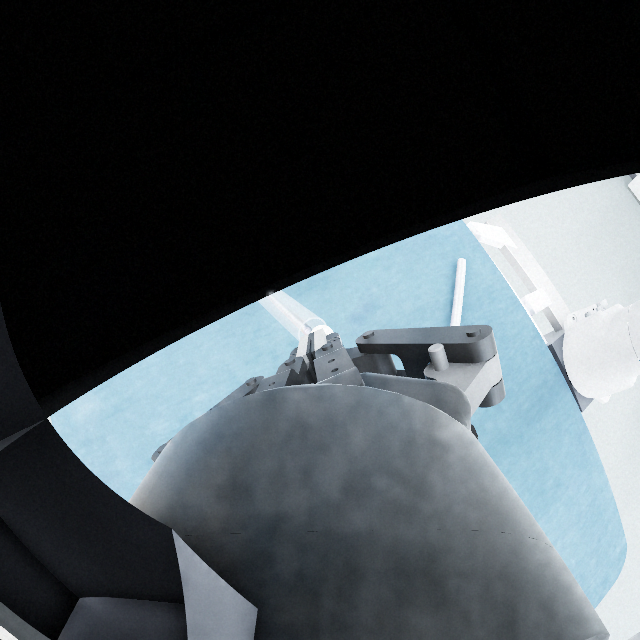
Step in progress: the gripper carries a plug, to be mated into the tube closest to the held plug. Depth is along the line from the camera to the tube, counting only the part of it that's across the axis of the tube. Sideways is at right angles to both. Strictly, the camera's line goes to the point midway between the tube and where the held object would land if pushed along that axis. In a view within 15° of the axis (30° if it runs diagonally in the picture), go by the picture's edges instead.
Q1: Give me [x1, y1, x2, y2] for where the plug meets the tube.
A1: [260, 290, 360, 390]
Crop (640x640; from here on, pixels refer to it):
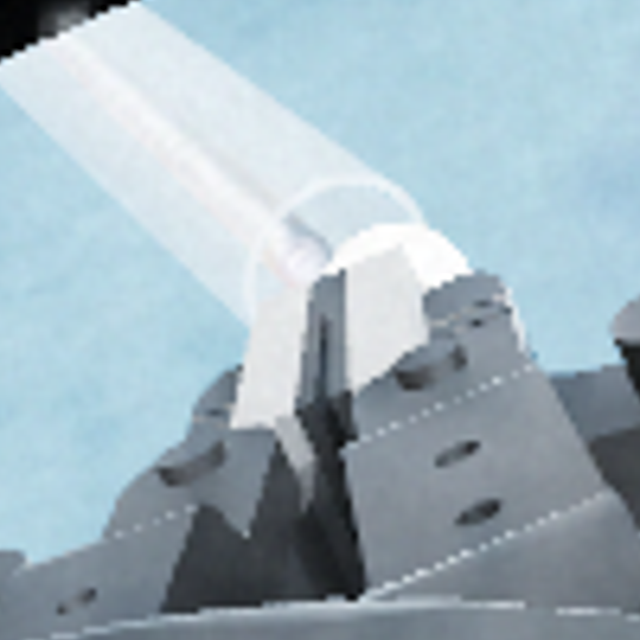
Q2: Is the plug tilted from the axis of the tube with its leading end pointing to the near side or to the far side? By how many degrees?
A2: far side, 23°
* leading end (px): (397, 294)
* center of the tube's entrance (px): (340, 273)
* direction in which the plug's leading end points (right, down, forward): [0.00, -0.27, 0.96]
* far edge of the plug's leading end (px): (449, 345)
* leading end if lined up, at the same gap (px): (365, 293)
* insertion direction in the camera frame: [-0.45, -0.32, 0.83]
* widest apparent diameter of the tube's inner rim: 182 px
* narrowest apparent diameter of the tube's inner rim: 151 px
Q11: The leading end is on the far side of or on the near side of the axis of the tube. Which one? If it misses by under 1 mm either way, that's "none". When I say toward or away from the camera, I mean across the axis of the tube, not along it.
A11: far side
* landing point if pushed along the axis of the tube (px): (371, 274)
